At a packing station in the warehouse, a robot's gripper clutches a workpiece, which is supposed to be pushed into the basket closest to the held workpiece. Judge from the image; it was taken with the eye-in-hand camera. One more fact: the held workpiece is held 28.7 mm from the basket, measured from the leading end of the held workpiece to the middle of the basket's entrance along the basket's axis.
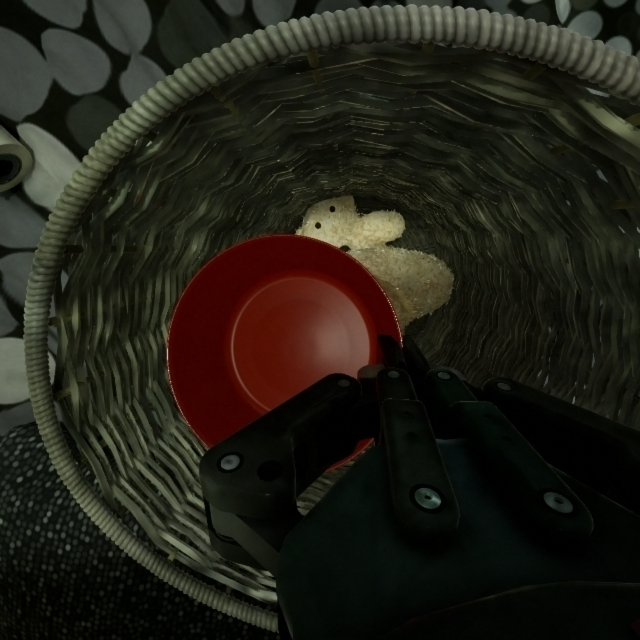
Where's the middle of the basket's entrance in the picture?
(359, 337)

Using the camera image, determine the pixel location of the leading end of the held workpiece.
(299, 348)

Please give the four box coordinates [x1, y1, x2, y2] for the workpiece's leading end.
[228, 273, 375, 423]

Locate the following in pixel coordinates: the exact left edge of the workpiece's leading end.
(229, 357)

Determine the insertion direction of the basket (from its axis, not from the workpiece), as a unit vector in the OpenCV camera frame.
[-0.02, -0.30, 0.95]

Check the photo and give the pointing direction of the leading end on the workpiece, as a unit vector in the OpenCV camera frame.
[0.16, -0.01, 0.99]

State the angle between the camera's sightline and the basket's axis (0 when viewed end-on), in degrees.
21

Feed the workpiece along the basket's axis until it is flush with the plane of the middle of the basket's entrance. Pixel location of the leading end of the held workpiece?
(301, 332)

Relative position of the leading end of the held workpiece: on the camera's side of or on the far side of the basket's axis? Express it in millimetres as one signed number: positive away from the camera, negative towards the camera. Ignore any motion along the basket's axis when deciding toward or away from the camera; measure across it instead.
-9.3

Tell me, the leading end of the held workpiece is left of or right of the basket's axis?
left

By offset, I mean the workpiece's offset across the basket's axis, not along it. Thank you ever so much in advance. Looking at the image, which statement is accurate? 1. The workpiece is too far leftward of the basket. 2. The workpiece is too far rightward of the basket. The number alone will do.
1

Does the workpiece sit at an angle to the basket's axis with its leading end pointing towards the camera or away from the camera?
away

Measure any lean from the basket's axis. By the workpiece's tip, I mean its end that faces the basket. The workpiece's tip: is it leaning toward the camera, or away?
away
